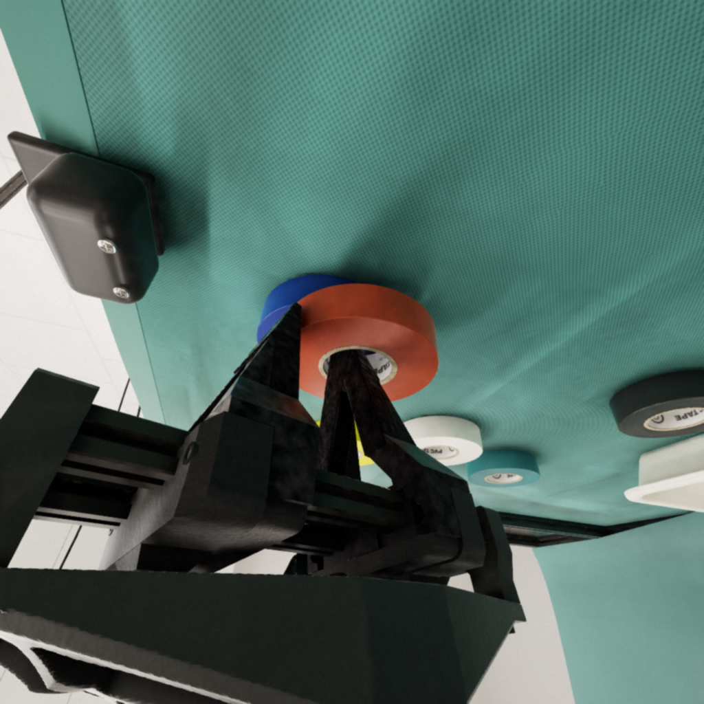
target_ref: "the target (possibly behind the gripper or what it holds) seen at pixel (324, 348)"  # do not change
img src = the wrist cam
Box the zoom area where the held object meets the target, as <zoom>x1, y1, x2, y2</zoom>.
<zoom>170, 60, 600, 490</zoom>
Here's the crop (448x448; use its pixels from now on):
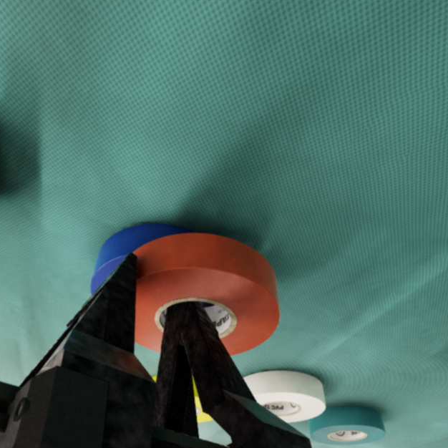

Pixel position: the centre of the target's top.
(160, 300)

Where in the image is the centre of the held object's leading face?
(197, 288)

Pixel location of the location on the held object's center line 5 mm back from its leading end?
(196, 297)

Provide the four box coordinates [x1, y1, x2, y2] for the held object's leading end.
[119, 231, 276, 329]

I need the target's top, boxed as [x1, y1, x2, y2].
[89, 251, 231, 335]

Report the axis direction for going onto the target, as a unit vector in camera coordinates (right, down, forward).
[0.06, -0.82, 0.57]

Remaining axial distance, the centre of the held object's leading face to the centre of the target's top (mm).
2.4 mm

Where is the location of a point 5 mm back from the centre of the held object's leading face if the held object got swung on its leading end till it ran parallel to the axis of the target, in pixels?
(196, 297)

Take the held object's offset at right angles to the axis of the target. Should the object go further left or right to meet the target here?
left

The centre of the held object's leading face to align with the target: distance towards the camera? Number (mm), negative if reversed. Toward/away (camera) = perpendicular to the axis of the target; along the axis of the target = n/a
-16.1

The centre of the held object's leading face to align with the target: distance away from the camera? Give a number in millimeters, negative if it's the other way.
16.1

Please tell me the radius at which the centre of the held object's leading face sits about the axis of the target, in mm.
23.9 mm
